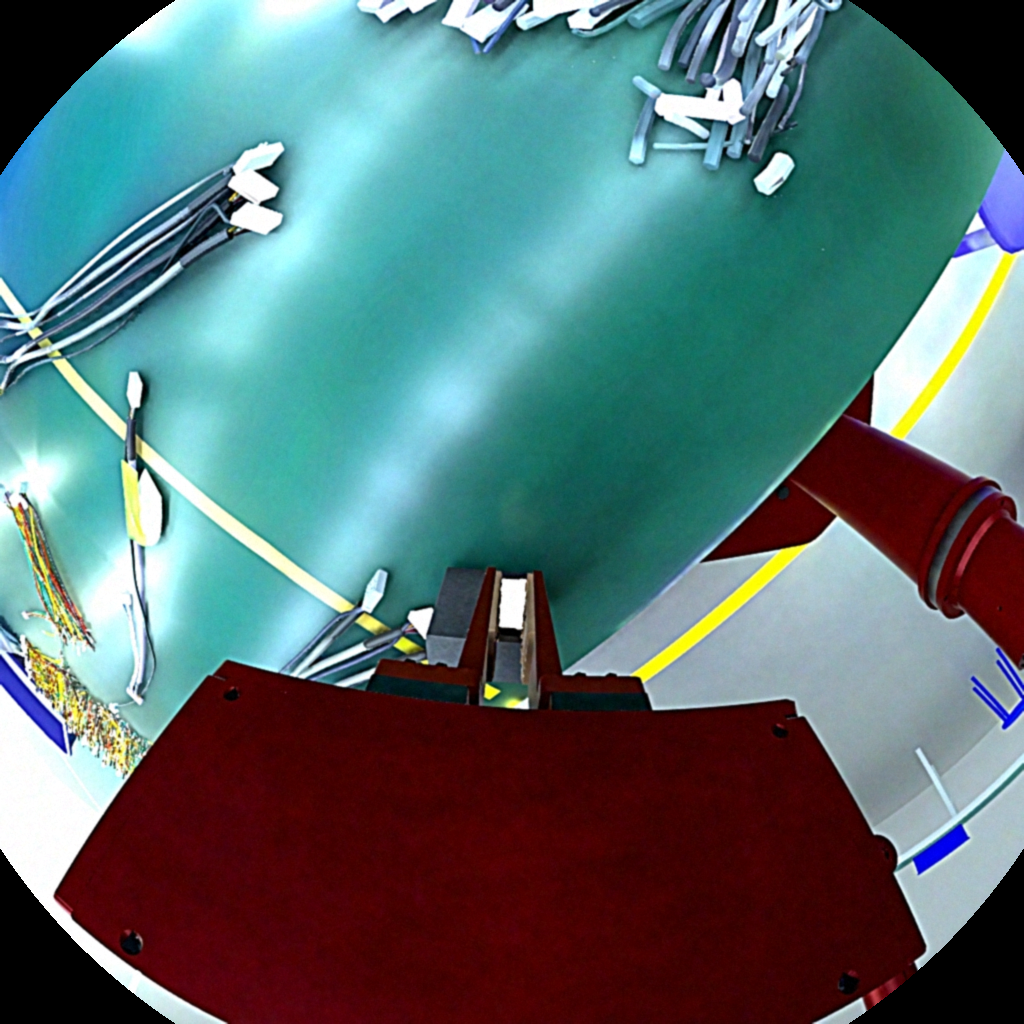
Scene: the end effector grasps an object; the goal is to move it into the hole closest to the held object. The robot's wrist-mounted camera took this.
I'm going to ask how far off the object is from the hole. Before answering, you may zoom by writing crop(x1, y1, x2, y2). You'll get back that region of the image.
crop(460, 560, 560, 660)
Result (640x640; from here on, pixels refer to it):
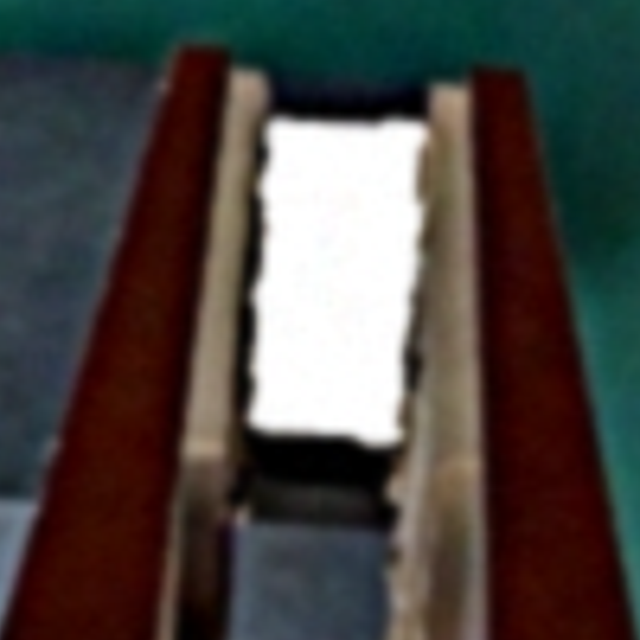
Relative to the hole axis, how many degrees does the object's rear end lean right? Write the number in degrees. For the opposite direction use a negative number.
0
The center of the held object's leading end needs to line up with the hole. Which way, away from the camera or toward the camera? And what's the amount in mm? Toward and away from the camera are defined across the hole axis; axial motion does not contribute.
2 mm toward
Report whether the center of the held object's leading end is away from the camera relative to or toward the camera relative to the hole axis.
away
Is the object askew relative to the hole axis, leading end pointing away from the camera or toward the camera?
toward
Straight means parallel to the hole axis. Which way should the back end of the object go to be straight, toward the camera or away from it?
Toward the camera, by 4°.
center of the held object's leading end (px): (322, 415)
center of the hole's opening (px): (353, 447)
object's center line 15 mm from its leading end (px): (338, 217)
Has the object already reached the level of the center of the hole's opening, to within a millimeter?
yes
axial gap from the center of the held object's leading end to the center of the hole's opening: 1 mm
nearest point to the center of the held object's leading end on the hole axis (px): (353, 439)
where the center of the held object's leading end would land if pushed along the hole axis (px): (321, 423)
